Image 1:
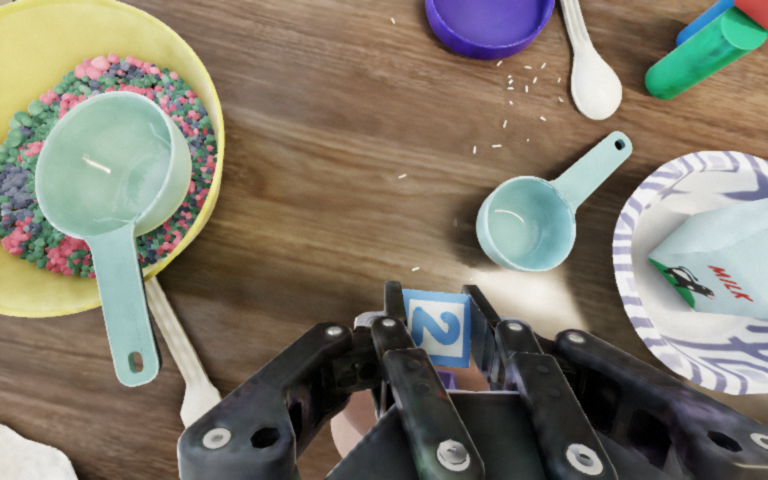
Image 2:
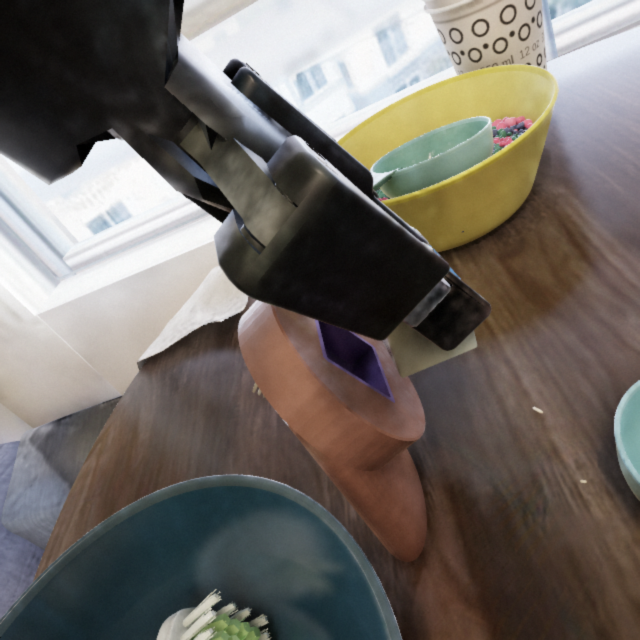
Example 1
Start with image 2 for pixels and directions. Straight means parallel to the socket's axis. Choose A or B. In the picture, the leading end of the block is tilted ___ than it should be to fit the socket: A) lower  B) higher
B

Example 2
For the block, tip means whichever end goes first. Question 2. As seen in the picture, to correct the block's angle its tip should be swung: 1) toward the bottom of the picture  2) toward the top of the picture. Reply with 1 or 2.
1

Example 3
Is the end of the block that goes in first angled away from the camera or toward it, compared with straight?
toward

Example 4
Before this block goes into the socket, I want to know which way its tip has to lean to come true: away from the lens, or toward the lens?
Away from the lens
